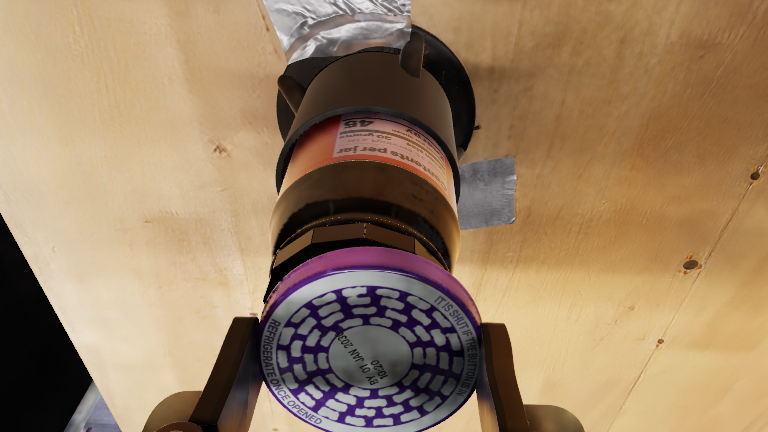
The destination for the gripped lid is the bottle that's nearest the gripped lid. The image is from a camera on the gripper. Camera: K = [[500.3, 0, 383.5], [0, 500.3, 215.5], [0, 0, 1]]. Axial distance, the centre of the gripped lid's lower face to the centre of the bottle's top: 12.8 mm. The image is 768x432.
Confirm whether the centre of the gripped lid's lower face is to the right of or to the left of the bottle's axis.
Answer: right
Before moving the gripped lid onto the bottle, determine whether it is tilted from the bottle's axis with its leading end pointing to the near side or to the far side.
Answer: far side
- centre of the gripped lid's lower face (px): (371, 341)
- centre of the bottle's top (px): (357, 309)
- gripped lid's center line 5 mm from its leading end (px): (370, 353)
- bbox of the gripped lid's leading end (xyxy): [260, 245, 483, 420]
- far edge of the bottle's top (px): (353, 365)
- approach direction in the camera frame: [0.03, -0.61, 0.79]
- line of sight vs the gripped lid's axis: 41 degrees
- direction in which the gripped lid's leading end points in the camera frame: [0.02, -0.45, 0.89]
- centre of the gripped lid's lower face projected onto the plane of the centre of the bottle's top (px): (373, 309)
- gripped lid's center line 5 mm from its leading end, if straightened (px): (370, 355)
